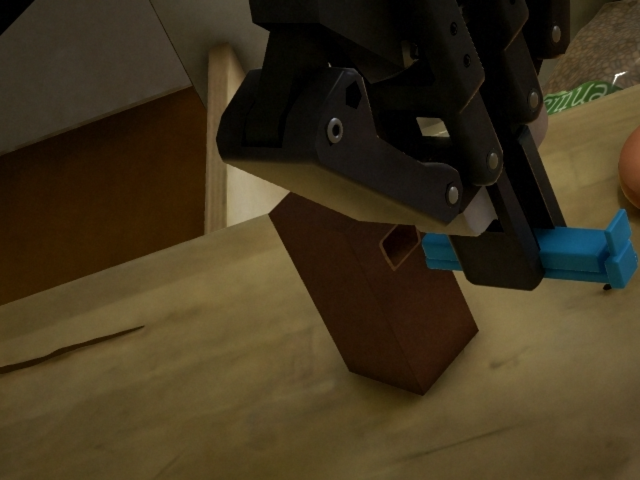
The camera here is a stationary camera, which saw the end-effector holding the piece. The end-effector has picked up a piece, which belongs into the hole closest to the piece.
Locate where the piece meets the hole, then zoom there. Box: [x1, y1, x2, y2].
[350, 110, 630, 390]
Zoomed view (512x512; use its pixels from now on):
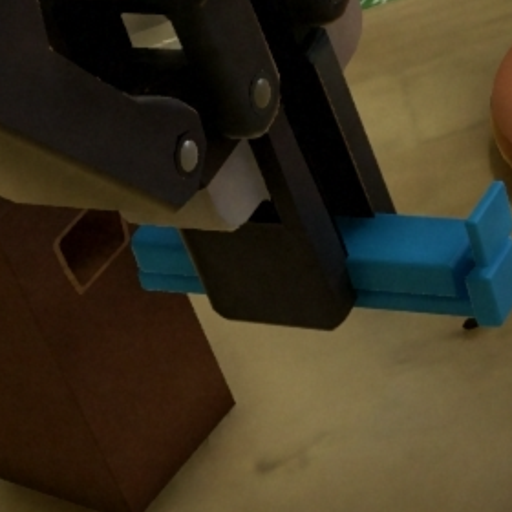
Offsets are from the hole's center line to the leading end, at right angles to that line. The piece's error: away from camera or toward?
Away from the camera.
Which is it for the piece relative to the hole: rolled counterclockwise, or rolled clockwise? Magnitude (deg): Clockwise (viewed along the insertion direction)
Clockwise, 6°
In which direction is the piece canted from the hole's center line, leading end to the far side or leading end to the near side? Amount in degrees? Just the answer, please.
Near side, 7°
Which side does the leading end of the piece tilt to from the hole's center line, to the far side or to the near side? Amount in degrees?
Near side, 7°
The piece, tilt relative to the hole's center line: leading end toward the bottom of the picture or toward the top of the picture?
Down
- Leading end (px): (150, 244)
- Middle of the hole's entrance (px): (94, 239)
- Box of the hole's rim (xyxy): [59, 190, 124, 284]
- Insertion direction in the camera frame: [-0.70, -0.18, 0.69]
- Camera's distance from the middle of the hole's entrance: 44.9 cm
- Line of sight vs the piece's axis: 57°
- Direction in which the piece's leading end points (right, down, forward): [-0.80, -0.06, 0.60]
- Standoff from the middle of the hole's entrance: 8.0 mm
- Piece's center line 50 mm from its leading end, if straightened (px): (424, 312)
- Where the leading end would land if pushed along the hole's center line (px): (110, 234)
